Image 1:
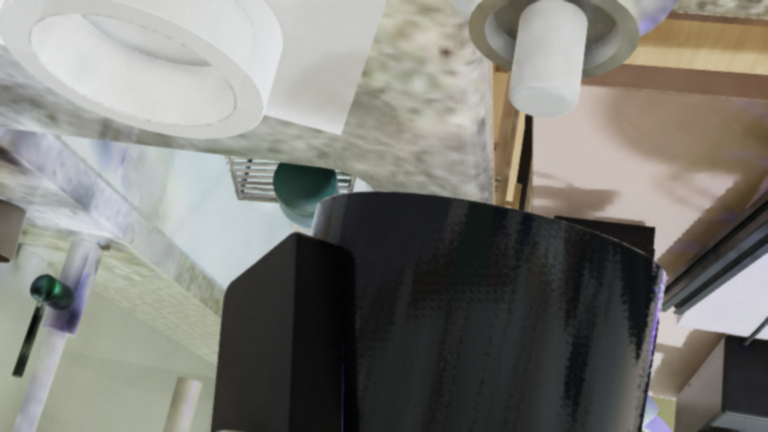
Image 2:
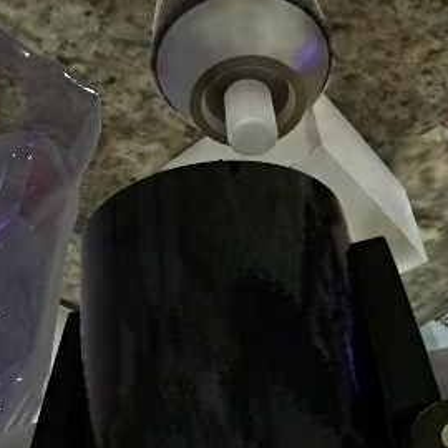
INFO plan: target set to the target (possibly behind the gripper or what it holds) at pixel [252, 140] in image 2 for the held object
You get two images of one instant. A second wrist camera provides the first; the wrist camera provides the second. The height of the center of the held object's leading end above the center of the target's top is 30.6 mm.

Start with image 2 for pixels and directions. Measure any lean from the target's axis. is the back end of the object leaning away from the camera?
yes
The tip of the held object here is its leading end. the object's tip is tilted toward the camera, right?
yes
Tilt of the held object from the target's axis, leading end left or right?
left
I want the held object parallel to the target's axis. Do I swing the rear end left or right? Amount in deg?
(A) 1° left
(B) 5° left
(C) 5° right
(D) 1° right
B
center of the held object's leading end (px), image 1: (485, 247)
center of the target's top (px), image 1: (541, 103)
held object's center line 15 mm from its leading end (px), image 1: (465, 346)
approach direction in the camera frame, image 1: [0.19, -0.92, 0.35]
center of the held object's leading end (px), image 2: (213, 246)
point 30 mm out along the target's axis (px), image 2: (264, 242)
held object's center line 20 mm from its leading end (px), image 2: (226, 342)
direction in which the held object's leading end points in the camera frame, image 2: [-0.12, -0.88, 0.45]
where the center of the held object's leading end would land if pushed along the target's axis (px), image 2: (210, 142)
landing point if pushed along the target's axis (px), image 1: (513, 74)
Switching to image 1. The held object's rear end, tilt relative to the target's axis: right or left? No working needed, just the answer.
left
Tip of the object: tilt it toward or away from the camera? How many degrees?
Away, 8°
